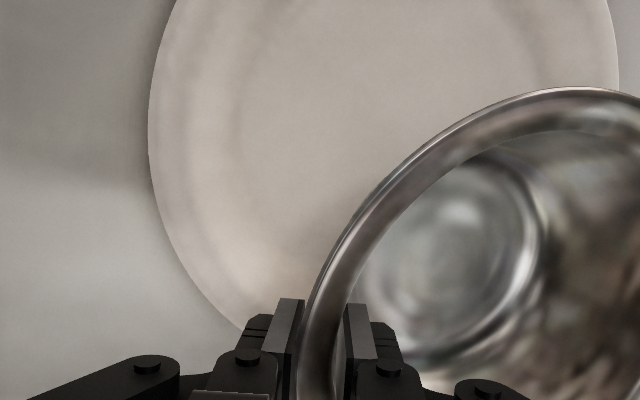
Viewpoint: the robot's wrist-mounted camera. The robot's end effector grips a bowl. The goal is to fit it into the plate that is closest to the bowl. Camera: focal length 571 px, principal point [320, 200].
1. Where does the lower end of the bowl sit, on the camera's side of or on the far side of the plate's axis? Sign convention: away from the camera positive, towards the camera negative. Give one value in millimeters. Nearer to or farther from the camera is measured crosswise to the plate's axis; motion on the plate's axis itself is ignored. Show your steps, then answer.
Leading end at [441, 261], plate at [422, 133]
Gap along the axis ≈ 10.7 mm
Pushed straight in, it lands at [425, 251]
Its miss has a component of 49.7 px away from the camera
Scale that way ≈ 2.37 px/mm
Offset = 49.7 / 2.37 = 21.0 mm
So: 21.0

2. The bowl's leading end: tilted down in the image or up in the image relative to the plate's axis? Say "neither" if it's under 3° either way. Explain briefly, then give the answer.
Leading end at [441, 261]
30 mm back along its center line: [493, 304]
If it were straight, that would be at [496, 293]
The difference has a component of 11.3 px down in the image
At about 3.3 px/mm, that's 11.3 / 3.3 = 3.4 mm
Its tail end leans asin(3.4 / 30) = 7° that way, so its leading end points up in the image
So: up

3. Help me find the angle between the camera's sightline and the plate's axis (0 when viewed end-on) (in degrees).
32°
